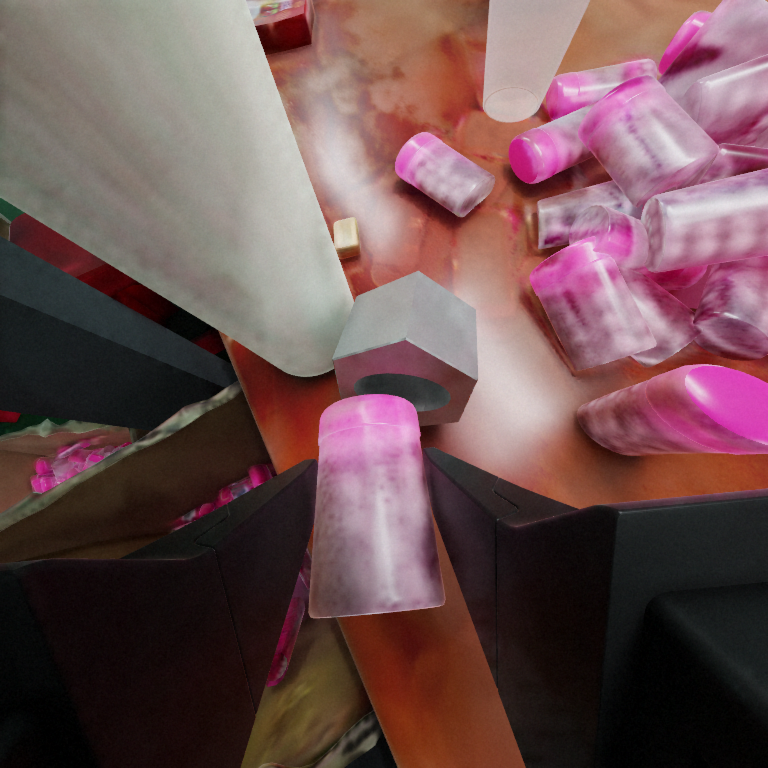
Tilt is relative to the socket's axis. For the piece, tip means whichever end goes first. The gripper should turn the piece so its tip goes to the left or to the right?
So the tip goes to the right.
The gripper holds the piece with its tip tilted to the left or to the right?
The tip is tilted to the left.
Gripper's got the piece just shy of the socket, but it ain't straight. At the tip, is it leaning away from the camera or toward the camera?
Away
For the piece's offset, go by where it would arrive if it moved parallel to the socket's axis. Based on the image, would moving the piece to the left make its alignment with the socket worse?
Yes
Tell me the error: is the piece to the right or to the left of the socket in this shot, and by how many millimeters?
To the left, 12 millimeters
